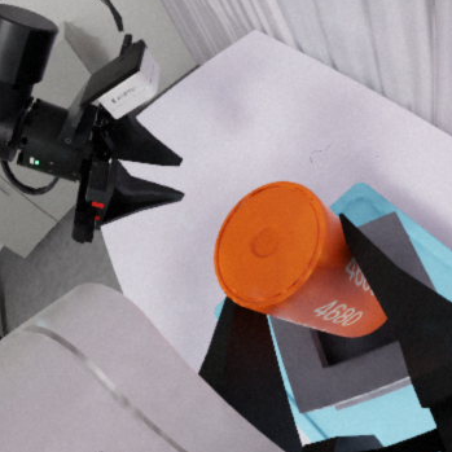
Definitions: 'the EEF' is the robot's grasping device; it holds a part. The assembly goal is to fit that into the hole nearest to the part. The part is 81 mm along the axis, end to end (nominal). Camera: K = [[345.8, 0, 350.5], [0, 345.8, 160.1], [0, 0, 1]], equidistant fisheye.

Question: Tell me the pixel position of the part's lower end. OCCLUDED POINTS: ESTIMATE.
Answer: [353, 294]
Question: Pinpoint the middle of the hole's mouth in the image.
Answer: [351, 309]
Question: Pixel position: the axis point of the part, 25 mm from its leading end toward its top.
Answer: [333, 282]
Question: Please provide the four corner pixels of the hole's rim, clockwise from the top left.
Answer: [294, 284], [376, 251], [414, 333], [322, 369]
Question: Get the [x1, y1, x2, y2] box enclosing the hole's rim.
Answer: [294, 251, 414, 369]
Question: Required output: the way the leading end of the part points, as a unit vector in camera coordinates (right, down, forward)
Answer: [0.38, 0.54, 0.76]
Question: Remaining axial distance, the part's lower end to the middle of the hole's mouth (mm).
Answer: Unclear at this size: probably 0 to 10 mm. A closer look would settle it.
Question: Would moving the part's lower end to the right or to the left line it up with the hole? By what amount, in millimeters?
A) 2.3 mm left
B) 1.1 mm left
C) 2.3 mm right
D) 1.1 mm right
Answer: A
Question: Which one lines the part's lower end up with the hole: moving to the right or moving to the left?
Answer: Left
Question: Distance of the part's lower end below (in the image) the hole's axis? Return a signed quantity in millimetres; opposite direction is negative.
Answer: -7.3
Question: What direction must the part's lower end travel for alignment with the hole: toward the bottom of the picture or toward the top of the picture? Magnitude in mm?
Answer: 7.3 mm down
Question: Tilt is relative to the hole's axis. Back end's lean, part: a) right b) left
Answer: b
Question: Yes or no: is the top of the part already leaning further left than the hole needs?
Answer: yes
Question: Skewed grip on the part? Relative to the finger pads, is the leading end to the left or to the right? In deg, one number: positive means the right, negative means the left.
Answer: 0
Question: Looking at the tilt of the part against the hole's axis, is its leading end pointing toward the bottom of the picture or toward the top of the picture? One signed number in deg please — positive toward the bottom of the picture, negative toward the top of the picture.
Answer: -1
